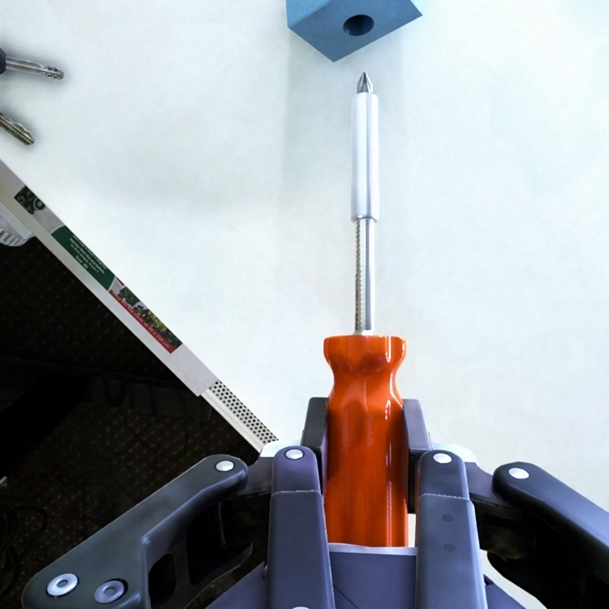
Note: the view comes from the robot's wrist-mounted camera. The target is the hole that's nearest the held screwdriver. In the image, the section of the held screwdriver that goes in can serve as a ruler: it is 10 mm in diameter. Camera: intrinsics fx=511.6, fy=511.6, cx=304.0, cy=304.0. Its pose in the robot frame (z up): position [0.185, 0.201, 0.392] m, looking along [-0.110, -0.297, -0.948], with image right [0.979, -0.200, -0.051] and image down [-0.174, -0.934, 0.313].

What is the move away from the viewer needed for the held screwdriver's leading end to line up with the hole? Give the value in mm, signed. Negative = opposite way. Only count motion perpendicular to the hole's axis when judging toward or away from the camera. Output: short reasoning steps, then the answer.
Leading end at [364, 72], hole at [358, 25]
Gap along the axis ≈ 22.5 mm
Pushed straight in, it lands at [359, 20]
Its miss has a component of 5.0 px toward the viewer
Scale that way ≈ 1.7 px/mm
Offset = 5.0 / 1.7 = 2.9 mm
Answer: 2.9
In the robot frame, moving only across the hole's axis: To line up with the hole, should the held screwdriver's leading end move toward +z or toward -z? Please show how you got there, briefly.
Move to the right ≈ -0.7 mm, along [1.00, -0.07, 0.07]
Move away from the viewer ≈ 2.9 mm, along [0.03, -0.45, -0.89]
z: -0.7 × 0.07 + 2.9 × -0.89 = -2.6 mm
Answer: -z
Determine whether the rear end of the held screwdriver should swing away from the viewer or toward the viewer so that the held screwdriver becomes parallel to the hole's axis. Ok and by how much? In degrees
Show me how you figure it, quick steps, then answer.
If it were straight, the held screwdriver would be seen about 58° from end-on
It's seen about 57° from end-on
Its rear end leans 58 - 57 = 1° toward the viewer, so its leading end points away from the viewer
Answer: 1° away
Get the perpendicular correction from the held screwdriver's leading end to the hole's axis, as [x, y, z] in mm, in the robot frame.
[-0.6, -1.3, -2.7]
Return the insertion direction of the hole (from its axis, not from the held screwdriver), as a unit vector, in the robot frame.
[0.09, 0.89, -0.45]
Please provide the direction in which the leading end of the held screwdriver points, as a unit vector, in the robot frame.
[0.17, 0.88, -0.45]
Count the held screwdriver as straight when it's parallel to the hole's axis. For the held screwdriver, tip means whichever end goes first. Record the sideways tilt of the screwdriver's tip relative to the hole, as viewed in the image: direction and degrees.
Right, 5°
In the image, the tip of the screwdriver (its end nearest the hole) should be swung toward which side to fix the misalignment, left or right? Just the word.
left
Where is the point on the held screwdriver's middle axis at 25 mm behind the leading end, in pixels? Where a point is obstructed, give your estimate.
[364, 133]
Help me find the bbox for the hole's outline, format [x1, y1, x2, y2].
[342, 14, 373, 36]
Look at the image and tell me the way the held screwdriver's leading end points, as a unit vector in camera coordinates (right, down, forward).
[0.02, -0.99, 0.15]
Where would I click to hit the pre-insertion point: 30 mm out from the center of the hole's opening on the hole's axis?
[364, 94]
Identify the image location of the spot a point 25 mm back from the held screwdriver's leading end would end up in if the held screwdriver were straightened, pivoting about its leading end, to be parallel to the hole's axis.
[370, 133]
